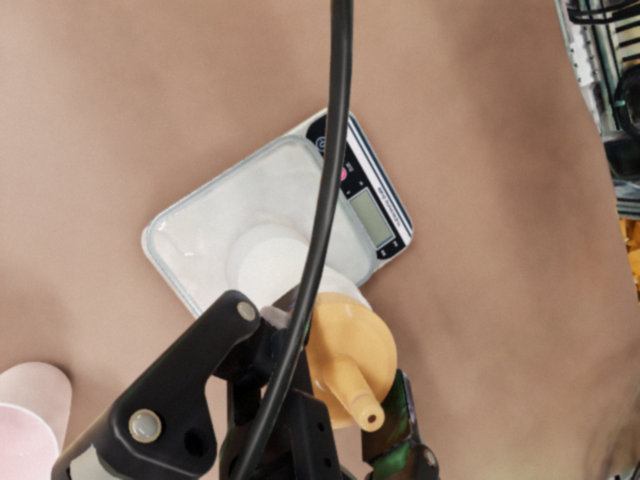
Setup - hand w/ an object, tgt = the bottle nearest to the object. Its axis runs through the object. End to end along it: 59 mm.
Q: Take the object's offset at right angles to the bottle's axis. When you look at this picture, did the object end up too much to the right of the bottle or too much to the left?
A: left
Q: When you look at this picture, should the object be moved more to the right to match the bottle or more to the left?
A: right
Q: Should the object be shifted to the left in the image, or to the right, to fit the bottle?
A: It should be shifted to the right.
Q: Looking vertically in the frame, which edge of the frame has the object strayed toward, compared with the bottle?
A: The bottom edge
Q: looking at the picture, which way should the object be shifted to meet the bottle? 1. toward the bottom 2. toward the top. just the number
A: 2
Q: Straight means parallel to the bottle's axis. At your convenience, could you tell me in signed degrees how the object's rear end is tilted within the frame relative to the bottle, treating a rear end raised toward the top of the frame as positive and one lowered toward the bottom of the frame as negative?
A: +3°
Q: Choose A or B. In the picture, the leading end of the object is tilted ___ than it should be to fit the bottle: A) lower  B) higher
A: A
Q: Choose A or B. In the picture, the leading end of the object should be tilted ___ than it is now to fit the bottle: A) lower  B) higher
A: B
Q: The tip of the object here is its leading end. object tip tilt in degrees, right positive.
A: 4
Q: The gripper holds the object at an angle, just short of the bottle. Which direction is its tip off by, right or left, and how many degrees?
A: Right, 4 degrees
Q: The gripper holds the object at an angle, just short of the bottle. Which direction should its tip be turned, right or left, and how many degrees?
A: Left, 4 degrees
